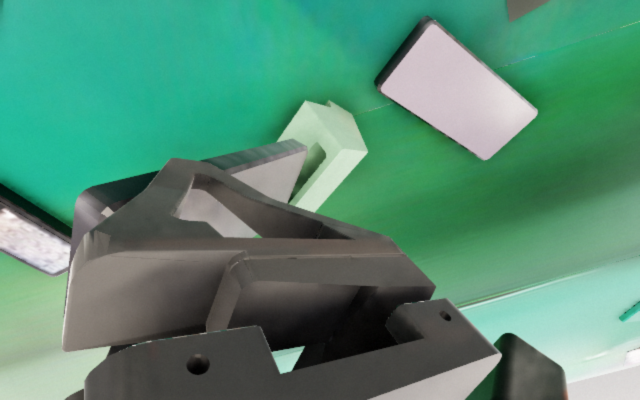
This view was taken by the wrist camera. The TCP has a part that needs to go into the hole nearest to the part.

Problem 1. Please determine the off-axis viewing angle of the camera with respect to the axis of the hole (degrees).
42°
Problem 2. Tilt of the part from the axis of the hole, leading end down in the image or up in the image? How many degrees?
up, 13°
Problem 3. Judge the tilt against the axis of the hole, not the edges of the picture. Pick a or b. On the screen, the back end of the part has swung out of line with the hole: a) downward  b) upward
a
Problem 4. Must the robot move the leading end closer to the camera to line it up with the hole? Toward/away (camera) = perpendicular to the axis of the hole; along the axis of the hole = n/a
no
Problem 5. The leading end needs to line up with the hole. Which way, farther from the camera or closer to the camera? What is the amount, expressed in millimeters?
farther, 3.3 mm
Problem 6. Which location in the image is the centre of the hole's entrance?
(297, 178)
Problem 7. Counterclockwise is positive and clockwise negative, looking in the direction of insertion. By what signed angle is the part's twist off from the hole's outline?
+16°
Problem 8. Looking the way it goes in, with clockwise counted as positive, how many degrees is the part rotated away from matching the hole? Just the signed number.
-16
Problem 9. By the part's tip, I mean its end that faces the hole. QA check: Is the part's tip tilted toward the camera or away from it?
The tip is tilted 14° away from the camera.
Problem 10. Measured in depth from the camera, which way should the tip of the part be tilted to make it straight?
Toward the camera
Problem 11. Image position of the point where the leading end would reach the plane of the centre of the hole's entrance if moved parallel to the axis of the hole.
(301, 181)
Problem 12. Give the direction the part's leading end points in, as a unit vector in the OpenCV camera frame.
[0.40, -0.26, 0.88]
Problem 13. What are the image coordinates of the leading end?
(287, 180)
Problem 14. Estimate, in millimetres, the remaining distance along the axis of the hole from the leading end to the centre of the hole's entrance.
12.7 mm
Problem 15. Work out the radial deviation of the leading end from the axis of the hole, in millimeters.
3.6 mm
